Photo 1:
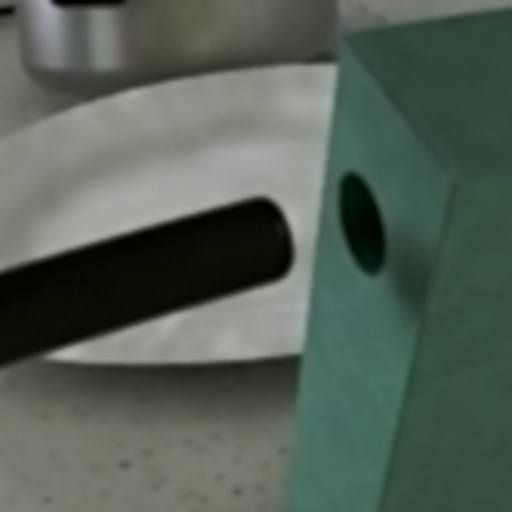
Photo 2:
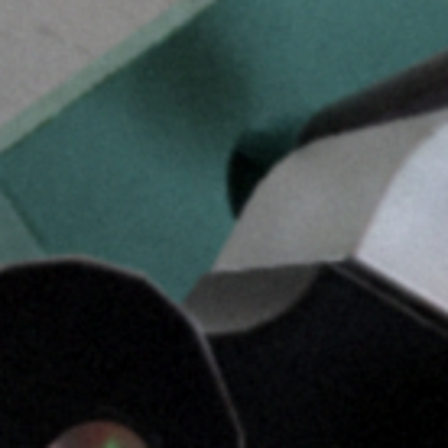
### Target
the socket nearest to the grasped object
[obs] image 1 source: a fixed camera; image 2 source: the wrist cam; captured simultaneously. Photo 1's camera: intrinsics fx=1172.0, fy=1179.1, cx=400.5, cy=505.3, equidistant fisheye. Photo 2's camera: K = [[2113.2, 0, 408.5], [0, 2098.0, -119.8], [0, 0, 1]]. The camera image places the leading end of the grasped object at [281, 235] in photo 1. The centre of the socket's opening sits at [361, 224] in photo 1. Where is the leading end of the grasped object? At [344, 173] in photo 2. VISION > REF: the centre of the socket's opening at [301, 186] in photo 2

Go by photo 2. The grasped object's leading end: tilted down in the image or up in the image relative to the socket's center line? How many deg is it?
down, 1°

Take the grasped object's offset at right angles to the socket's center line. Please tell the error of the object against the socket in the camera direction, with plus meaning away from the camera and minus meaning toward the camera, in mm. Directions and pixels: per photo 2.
-2.3 mm

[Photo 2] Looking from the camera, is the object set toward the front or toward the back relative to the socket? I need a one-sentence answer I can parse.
It is set toward the front.

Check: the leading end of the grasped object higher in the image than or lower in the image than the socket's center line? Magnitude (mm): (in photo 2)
lower, 0.1 mm
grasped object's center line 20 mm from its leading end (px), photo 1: [122, 280]
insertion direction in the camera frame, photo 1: [0.88, -0.31, 0.35]
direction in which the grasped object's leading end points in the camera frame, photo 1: [0.87, -0.33, 0.37]
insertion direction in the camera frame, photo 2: [-0.51, 0.29, 0.81]
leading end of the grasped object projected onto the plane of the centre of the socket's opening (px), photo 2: [277, 196]
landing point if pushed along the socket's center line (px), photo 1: [365, 213]

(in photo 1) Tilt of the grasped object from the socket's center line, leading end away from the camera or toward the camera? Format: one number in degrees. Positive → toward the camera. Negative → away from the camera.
-1
